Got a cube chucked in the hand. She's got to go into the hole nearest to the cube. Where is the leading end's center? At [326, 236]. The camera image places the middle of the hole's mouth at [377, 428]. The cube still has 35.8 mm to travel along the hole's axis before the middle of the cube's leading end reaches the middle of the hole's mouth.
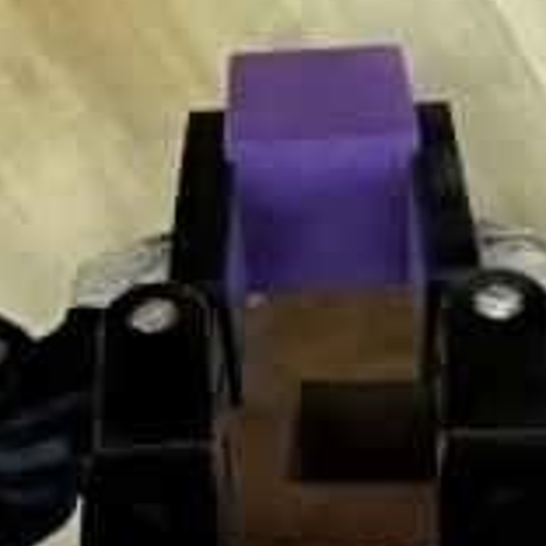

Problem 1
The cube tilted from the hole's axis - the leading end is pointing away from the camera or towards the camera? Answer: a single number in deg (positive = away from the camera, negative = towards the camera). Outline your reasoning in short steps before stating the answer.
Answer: Leading end at [326, 236]
20 mm back along its center line: [320, 124]
If it were straight, that would be at [320, 114]
The difference has a component of 8.9 px towards the camera
At about 2.73 px/mm, that's 8.9 / 2.73 = 3.3 mm
Its rear end leans asin(3.3 / 20) = 9° that way, so its leading end points away from the camera
Answer: 9

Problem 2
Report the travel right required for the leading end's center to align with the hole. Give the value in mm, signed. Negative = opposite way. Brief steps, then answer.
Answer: Leading end at [326, 236], hole at [377, 428]
Gap along the axis ≈ 35.8 mm
Pushed straight in, it lands at [334, 422]
Its miss has a component of 42.6 px left
Scale that way ≈ 6.16 px/mm
Offset = 42.6 / 6.16 = 6.9 mm
Answer: 6.9

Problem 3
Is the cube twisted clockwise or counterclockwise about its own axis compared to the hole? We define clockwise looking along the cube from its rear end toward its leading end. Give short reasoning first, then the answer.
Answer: Across its leading end, its midline runs from [240, 240] to [411, 230]
Matched to the hole, that would run from [241, 235] to [411, 235]
So it's rolled about 5° counterclockwise
Answer: counterclockwise

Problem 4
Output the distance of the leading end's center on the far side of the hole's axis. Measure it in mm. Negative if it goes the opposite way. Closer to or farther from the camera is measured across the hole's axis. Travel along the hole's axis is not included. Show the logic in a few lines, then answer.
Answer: Leading end at [326, 236], hole at [377, 428]
Gap along the axis ≈ 35.8 mm
Pushed straight in, it lands at [334, 422]
Its miss has a component of 7.5 px away from the camera
Scale that way ≈ 3.69 px/mm
Offset = 7.5 / 3.69 = 2.0 mm
Answer: 2.0

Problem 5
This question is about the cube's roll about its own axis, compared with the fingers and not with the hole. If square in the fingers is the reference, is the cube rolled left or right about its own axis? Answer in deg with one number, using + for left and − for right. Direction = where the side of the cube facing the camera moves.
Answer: -2
